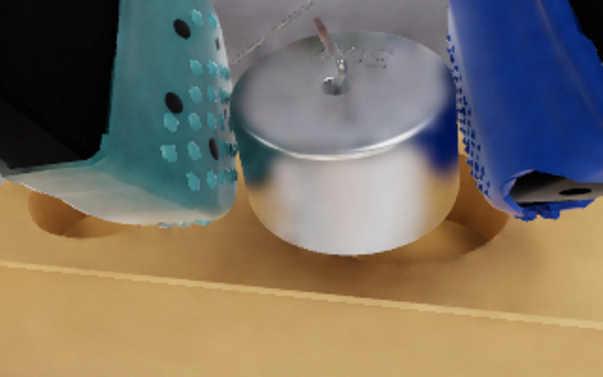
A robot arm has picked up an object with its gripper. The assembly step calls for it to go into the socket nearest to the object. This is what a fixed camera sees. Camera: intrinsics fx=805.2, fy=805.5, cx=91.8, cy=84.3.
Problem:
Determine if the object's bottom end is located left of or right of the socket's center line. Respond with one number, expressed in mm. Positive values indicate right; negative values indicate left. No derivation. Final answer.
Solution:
-5.8
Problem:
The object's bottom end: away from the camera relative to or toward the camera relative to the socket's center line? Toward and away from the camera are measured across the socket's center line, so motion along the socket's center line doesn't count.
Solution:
Toward
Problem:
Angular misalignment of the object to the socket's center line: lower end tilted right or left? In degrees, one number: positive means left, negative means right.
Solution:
0
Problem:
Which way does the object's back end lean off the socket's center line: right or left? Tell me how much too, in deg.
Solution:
0°
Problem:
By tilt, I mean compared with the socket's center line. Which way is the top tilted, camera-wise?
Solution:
Toward the camera.
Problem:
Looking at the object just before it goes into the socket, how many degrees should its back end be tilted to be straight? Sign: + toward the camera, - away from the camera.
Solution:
-6°
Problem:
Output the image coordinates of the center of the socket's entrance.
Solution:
(399, 199)
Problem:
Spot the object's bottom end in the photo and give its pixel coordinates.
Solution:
(349, 184)
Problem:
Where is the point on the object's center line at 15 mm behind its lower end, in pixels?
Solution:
(336, 84)
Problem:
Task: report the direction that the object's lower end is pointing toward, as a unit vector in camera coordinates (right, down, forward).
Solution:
[0.26, 0.82, 0.52]
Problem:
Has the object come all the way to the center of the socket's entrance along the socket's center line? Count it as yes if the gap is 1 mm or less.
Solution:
No
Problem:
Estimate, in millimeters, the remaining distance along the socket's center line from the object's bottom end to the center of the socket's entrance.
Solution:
6.7 mm
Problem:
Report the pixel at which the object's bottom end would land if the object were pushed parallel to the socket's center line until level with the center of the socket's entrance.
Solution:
(355, 228)
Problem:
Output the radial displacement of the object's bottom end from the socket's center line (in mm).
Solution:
8.0
